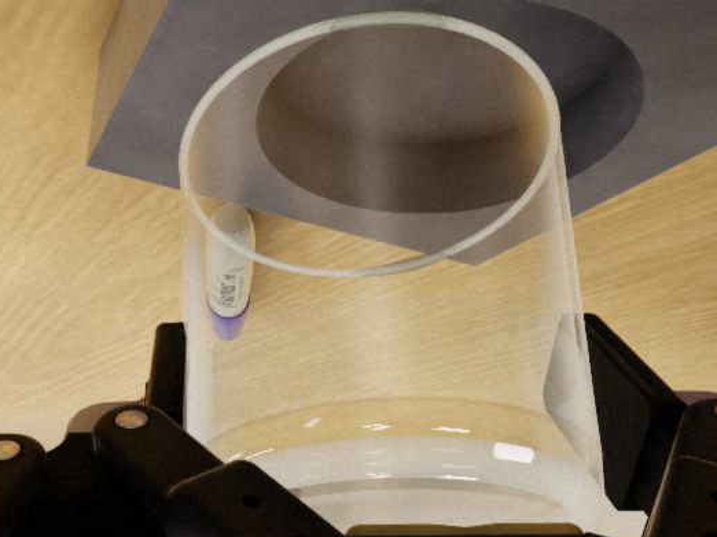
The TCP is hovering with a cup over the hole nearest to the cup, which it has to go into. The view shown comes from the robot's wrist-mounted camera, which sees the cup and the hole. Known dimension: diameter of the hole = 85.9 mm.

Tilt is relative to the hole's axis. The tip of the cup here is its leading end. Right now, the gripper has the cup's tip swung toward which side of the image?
Left

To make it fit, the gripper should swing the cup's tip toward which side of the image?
Right

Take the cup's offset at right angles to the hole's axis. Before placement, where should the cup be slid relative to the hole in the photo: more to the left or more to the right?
It should be slid more to the right.

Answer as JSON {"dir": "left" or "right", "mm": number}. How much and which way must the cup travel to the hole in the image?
{"dir": "right", "mm": 16.9}

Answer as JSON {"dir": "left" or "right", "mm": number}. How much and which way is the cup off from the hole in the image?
{"dir": "left", "mm": 16.9}

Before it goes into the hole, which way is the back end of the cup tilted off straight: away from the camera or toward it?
The back end is tilted 11° toward the camera.

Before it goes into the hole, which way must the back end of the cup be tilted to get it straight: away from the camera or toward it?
The back end must be tilted 11° away from the camera.

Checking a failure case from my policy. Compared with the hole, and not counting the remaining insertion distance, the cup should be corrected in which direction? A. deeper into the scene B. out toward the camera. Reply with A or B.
A

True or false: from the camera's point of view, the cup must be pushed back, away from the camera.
True
